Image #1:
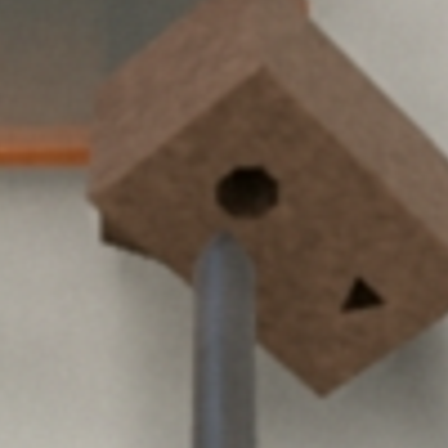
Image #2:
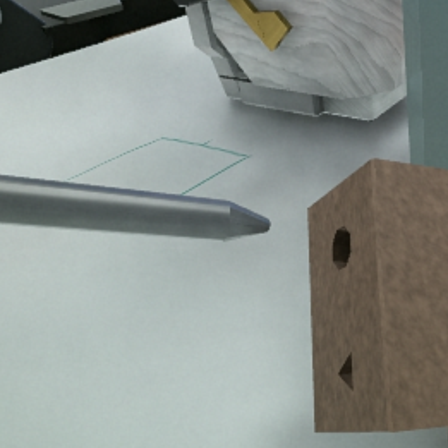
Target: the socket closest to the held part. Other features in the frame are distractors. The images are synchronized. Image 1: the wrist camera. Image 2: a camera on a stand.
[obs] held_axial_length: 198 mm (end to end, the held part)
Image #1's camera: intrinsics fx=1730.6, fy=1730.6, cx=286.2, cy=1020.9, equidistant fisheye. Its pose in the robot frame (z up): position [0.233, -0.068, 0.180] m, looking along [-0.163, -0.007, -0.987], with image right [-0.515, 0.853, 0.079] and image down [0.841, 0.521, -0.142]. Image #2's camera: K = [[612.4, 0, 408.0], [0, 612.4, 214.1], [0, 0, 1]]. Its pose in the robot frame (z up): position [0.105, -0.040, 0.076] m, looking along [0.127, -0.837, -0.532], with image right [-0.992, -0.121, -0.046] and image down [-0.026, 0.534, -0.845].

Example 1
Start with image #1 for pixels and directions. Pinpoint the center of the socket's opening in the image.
(247, 193)
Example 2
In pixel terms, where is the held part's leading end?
(223, 237)
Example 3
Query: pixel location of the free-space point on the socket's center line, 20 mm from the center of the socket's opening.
(253, 291)
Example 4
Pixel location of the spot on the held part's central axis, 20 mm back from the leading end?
(223, 345)
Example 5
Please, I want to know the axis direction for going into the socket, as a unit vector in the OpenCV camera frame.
[-0.04, -0.86, 0.51]
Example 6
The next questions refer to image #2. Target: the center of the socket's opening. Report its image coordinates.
(341, 248)
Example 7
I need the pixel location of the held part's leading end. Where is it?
(269, 225)
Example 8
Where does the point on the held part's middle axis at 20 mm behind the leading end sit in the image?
(132, 212)
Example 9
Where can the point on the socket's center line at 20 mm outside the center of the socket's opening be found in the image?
(219, 239)
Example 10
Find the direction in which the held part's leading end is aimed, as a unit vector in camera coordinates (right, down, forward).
[0.86, 0.10, 0.50]
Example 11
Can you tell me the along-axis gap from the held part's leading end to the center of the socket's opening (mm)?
12
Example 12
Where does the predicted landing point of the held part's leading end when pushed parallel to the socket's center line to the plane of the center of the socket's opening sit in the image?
(337, 231)
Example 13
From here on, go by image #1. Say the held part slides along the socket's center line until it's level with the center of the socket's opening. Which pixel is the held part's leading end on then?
(221, 180)
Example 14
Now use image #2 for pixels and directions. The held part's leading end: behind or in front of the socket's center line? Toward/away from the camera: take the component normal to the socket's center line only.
behind
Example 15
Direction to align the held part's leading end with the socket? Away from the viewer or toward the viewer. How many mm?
2 mm toward
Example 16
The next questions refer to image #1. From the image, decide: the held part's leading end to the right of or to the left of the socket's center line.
left
